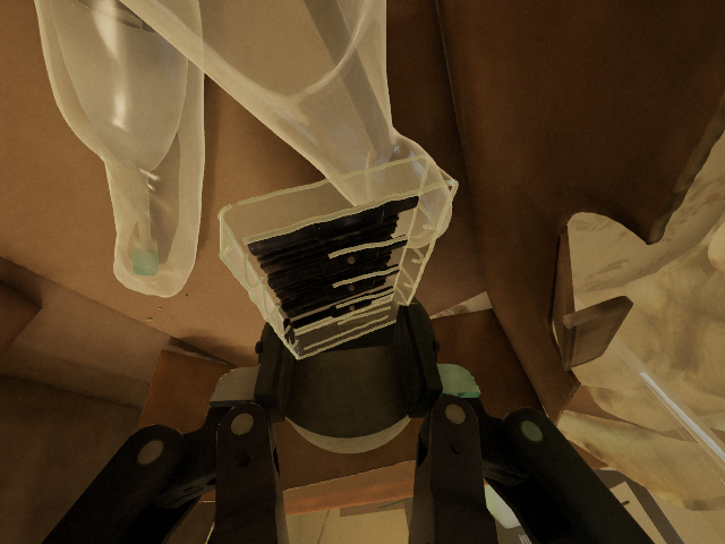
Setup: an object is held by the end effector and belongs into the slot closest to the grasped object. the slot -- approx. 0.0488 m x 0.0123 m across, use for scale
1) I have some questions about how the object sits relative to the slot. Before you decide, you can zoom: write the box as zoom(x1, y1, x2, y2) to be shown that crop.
zoom(260, 100, 570, 410)
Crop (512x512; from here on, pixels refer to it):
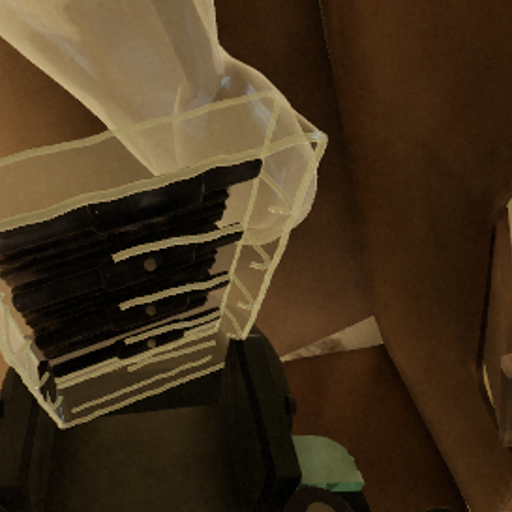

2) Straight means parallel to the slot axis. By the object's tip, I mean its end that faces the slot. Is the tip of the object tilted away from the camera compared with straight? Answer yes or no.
yes

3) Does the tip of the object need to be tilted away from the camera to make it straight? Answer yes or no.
no

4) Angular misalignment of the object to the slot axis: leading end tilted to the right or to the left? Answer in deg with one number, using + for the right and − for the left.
0

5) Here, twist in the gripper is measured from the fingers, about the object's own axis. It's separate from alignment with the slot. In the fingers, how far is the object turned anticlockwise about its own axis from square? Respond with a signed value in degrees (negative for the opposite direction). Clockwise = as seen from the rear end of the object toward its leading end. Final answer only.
+20

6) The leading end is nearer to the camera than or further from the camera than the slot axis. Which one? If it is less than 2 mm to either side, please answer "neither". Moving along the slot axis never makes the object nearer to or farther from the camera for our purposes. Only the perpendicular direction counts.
neither

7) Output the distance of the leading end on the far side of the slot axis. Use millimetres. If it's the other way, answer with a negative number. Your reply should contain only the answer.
-0.1

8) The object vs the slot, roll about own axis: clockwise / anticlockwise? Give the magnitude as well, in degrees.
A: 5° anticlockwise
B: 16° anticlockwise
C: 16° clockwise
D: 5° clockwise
B

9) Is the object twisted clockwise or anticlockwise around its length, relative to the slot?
Anticlockwise

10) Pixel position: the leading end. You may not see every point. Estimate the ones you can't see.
(145, 377)

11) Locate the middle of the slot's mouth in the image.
(145, 390)

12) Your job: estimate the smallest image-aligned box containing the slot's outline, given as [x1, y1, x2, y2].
[52, 361, 238, 422]

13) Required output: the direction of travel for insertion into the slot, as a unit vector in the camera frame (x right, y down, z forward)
[0.00, 0.64, 0.77]

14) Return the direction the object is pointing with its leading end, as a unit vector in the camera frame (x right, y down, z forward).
[-0.03, 0.51, 0.86]

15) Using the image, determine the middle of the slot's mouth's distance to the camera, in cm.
12.6 cm

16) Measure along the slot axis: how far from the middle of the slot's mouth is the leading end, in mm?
7.4 mm

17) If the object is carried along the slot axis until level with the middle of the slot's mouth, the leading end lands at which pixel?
(146, 390)

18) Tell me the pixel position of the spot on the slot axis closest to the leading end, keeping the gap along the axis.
(144, 377)

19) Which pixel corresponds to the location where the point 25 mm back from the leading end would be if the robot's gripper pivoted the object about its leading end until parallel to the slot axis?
(141, 320)
